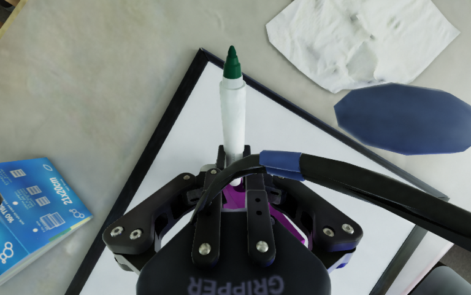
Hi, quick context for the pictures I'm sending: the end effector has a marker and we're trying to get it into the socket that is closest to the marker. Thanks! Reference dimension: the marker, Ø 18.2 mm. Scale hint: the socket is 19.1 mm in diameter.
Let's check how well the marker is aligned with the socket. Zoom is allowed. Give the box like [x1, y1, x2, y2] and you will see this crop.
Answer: [190, 100, 290, 200]
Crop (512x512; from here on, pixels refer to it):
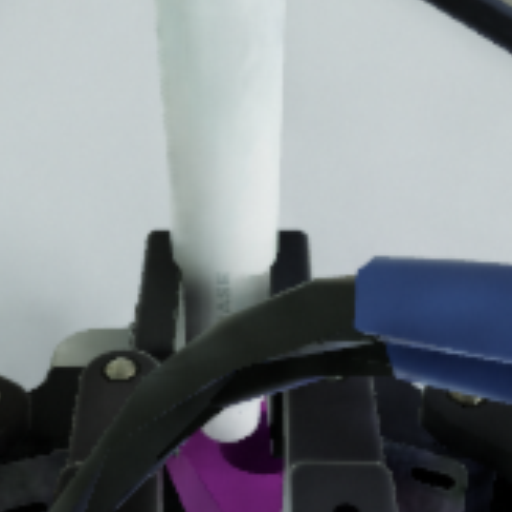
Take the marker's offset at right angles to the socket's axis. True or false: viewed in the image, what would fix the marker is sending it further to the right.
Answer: True
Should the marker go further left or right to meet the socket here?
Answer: right
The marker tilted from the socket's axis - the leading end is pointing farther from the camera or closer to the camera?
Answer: Farther
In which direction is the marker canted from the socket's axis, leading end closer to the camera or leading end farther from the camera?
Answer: Farther
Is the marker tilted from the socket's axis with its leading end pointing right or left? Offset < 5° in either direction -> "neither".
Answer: neither
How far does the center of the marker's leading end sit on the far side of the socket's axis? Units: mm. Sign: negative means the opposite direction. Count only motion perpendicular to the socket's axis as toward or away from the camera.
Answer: 4.1
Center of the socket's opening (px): [263, 441]
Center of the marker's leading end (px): [227, 416]
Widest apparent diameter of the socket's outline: 91 px
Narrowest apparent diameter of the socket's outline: 62 px
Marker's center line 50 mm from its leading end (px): [224, 254]
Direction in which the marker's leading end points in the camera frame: [0.01, 0.69, 0.72]
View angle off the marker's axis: 33°
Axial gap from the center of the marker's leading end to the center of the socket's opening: 3.2 mm
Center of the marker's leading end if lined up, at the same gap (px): [263, 430]
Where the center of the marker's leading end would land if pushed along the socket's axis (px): [227, 428]
